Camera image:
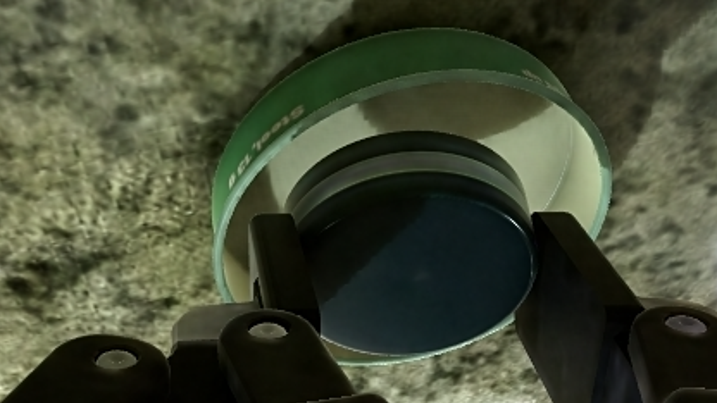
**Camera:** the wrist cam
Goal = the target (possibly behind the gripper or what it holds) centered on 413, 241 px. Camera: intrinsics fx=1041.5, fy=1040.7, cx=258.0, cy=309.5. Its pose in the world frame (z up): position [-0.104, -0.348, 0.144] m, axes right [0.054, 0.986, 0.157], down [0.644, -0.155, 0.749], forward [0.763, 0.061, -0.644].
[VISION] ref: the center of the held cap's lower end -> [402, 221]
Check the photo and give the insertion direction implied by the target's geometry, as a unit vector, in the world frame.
[0.00, 0.00, -1.00]

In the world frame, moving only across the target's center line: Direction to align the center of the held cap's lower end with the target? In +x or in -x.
+x

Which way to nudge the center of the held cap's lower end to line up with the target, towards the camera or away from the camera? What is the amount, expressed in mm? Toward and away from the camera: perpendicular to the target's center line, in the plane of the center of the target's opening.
Away, 15.3 mm

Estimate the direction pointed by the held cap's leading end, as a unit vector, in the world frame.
[-0.01, 0.15, -0.99]

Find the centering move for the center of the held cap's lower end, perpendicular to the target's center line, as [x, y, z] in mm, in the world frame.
[14.4, 5.1, 0.0]

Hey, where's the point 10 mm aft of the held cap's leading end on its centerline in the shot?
[408, 266]

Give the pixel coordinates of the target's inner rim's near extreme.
[364, 101]

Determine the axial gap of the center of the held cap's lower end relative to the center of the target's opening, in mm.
8.6 mm

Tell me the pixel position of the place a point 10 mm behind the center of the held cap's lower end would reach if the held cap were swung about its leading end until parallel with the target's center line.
[417, 265]

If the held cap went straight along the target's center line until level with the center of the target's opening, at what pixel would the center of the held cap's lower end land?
[389, 186]
